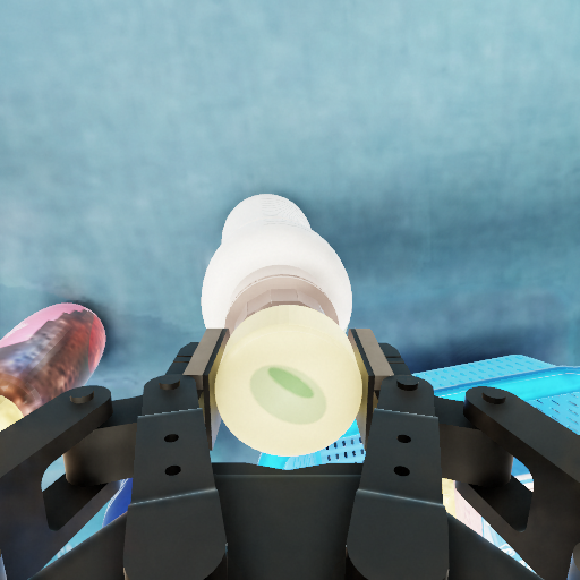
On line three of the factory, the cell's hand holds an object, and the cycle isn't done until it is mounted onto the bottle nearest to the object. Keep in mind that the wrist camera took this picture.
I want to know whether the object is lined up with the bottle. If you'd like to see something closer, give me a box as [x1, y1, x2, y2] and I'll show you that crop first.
[190, 250, 400, 460]
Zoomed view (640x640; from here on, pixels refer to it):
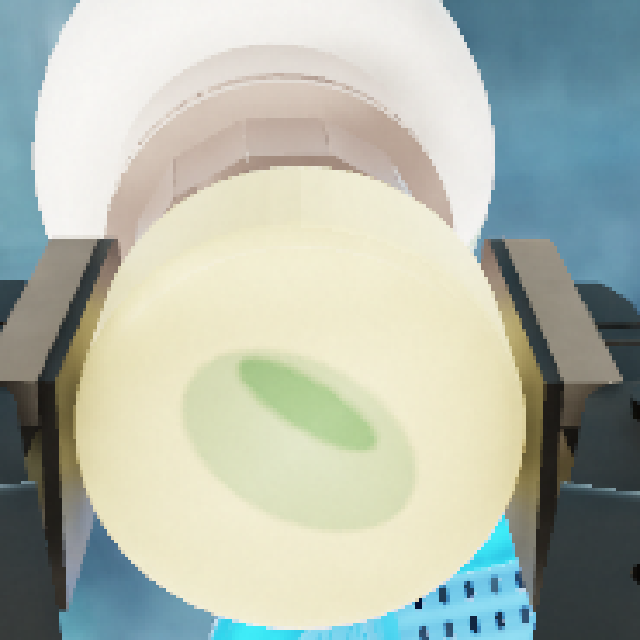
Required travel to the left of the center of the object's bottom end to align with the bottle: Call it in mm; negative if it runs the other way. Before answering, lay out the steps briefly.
Leading end at [300, 351], bottle at [289, 302]
Gap along the axis ≈ 12.6 mm
Pushed straight on, it lands at [291, 301]
Its miss has a component of 2.1 px to the right
Scale that way ≈ 9.22 px/mm
Offset = 2.1 / 9.22 = 0.2 mm
Answer: 0.2
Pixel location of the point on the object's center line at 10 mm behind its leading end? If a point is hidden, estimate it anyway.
[300, 399]
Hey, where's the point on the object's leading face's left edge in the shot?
[103, 378]
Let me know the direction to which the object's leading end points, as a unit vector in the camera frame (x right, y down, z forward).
[0.00, -0.29, 0.96]
